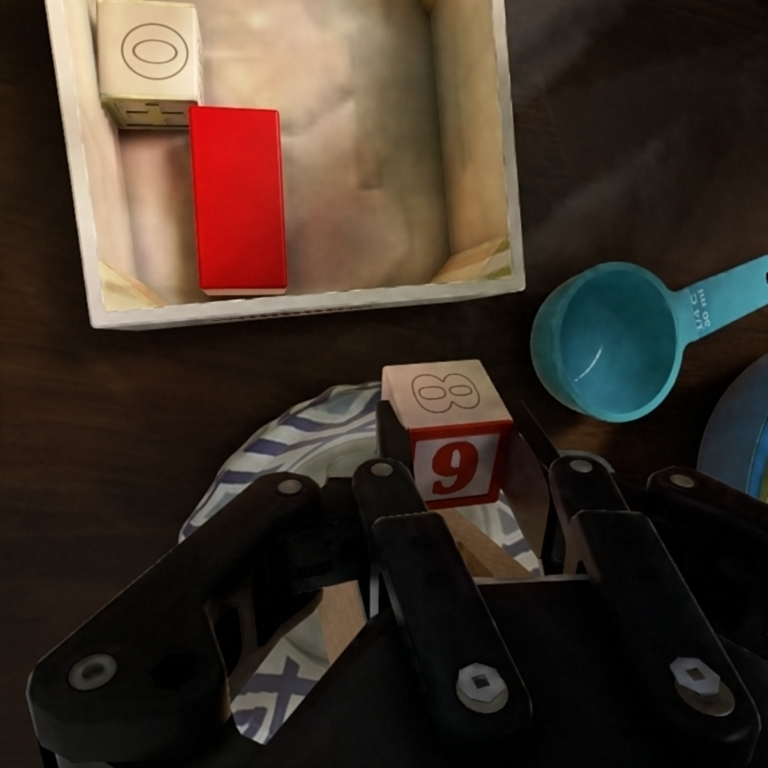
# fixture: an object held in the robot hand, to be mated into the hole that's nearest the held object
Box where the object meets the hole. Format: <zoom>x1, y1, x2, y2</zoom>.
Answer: <zoom>260, 300, 580, 620</zoom>
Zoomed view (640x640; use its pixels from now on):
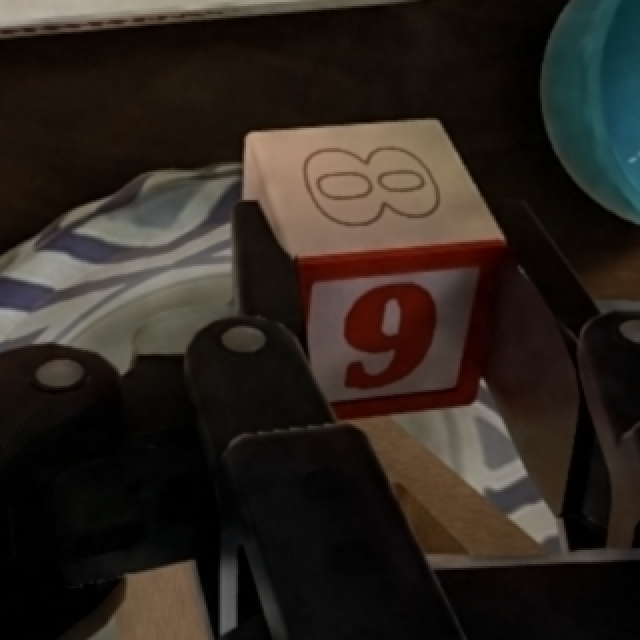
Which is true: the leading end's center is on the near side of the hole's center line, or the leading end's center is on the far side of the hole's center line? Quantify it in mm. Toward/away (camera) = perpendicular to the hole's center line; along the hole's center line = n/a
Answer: Far side, 0.1 mm
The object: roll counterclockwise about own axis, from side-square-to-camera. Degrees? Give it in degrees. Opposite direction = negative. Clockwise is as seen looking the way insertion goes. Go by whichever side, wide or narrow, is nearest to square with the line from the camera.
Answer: +20
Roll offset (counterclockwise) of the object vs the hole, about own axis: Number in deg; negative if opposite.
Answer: +1
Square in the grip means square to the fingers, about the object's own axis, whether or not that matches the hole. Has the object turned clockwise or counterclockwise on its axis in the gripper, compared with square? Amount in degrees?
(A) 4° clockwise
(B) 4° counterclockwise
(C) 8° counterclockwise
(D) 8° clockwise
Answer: C
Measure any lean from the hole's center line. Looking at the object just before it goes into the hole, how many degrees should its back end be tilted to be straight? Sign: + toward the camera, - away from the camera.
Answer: -32°
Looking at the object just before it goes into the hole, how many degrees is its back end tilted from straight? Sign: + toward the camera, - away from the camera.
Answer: +32°
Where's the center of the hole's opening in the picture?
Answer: (338, 516)
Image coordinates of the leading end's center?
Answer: (350, 343)
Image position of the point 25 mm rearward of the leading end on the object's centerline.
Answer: (367, 207)
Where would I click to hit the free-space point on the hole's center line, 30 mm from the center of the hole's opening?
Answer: (354, 315)
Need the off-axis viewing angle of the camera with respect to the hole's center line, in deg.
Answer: 71°
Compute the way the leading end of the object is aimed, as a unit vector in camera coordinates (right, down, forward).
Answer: [-0.04, 0.81, 0.58]
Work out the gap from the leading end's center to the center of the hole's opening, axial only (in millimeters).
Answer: 25.8 mm
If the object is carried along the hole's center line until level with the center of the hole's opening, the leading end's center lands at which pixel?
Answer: (337, 515)
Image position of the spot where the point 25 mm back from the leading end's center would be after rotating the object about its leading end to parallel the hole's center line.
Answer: (363, 172)
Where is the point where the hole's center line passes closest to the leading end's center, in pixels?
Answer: (352, 343)
